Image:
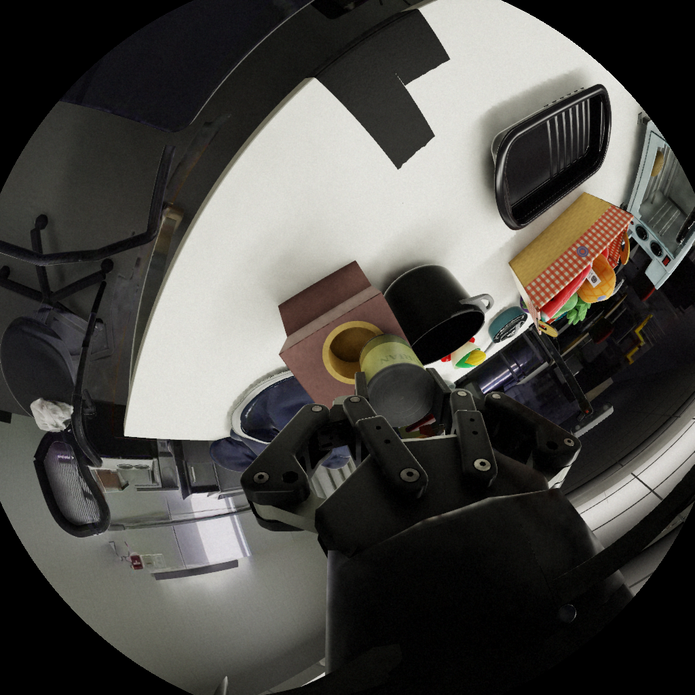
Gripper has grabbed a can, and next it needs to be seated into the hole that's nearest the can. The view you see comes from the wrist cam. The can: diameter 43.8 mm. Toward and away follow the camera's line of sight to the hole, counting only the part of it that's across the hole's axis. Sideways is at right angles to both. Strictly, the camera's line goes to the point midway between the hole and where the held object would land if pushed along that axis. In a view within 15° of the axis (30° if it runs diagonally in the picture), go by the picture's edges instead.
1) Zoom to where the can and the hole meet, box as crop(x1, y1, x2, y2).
crop(280, 270, 480, 470)
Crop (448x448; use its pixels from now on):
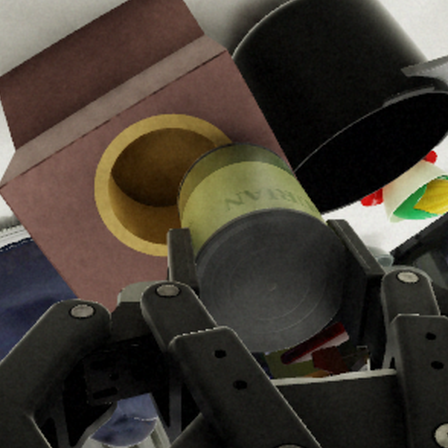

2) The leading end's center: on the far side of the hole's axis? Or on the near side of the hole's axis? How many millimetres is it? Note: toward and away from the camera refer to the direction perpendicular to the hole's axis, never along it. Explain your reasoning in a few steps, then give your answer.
Leading end at (238, 200), hole at (170, 188)
Gap along the axis ≈ 4.9 mm
Pushed straight in, it lands at (235, 195)
Its miss has a component of 31.3 px to the far side
Scale that way ≈ 2.54 px/mm
Offset = 31.3 / 2.54 = 12.3 mm
Answer: 12.3 mm to the far side

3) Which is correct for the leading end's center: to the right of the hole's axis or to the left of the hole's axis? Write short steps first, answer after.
Leading end at (238, 200), hole at (170, 188)
Gap along the axis ≈ 4.9 mm
Pushed straight in, it lands at (235, 195)
Its miss has a component of 57.0 px right
Scale that way ≈ 2.76 px/mm
Offset = 57.0 / 2.76 = 20.7 mm
Answer: right

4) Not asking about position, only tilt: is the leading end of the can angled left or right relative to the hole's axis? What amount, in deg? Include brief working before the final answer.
Leading end at (238, 200)
50 mm back along its center line: (263, 267)
If it were straight, that would be at (274, 266)
The difference has a component of 9.8 px left
At about 3.55 px/mm, that's 9.8 / 3.55 = 2.8 mm
Its back end leans asin(2.8 / 50) = 3° that way, so its leading end points right
Answer: 3 deg right

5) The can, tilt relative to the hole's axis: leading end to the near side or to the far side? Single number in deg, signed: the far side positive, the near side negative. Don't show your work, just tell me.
1

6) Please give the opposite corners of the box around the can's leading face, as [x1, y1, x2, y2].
[177, 141, 297, 254]

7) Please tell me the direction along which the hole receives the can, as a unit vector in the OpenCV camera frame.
[-0.07, -0.33, 0.94]

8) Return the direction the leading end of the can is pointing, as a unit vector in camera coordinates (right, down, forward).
[-0.01, -0.33, 0.94]
